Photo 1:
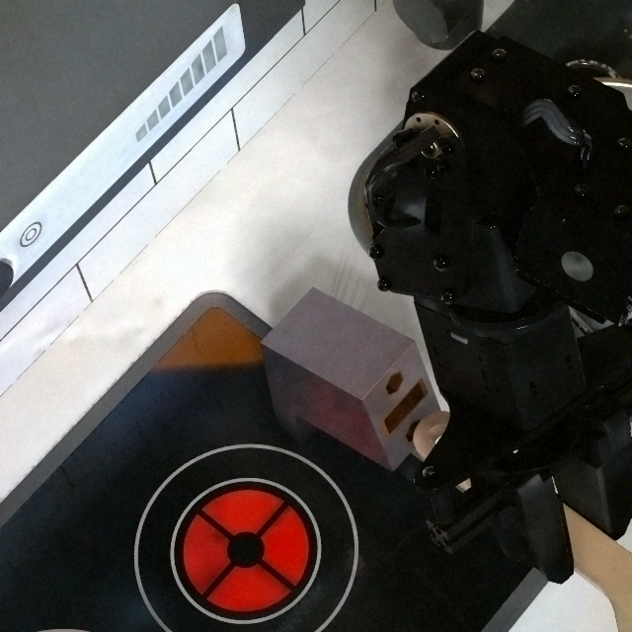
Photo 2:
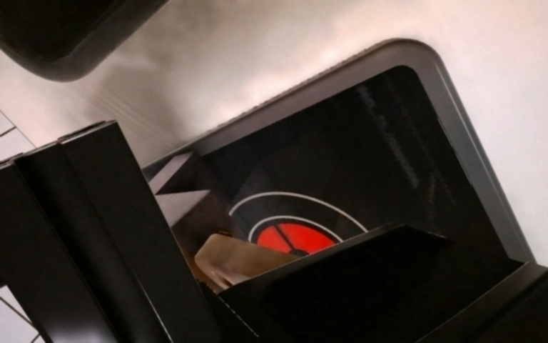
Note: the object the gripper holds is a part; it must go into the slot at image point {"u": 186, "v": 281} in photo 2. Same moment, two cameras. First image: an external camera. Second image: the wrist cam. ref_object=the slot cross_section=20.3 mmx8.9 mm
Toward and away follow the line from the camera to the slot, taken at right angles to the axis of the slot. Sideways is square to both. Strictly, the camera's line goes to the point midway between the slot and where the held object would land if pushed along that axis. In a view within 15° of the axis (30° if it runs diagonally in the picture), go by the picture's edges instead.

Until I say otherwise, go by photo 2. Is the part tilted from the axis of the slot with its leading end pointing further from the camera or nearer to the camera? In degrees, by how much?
nearer, 6.4°
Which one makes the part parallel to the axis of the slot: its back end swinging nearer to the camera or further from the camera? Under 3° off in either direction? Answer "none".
nearer
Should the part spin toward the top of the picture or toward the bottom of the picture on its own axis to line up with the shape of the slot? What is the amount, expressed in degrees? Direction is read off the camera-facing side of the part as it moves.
up, 8.3°
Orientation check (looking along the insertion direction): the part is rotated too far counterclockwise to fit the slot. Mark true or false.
True
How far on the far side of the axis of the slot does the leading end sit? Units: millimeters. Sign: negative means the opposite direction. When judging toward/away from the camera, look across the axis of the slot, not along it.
3
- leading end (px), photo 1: (423, 425)
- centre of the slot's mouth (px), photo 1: (404, 408)
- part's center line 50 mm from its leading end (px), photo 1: (519, 498)
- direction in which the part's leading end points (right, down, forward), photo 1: [-0.63, -0.47, 0.62]
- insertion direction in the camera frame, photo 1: [-0.71, -0.38, 0.59]
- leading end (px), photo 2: (212, 261)
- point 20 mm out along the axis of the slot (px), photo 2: (218, 292)
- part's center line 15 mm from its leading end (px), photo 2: (243, 272)
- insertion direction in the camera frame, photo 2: [-0.58, 0.08, 0.81]
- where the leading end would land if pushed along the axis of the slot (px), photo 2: (203, 259)
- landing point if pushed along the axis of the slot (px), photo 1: (410, 418)
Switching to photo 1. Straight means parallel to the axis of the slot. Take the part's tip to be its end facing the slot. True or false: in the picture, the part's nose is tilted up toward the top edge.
True
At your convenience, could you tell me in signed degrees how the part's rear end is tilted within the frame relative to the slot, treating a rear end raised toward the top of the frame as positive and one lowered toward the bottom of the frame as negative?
-6.7°
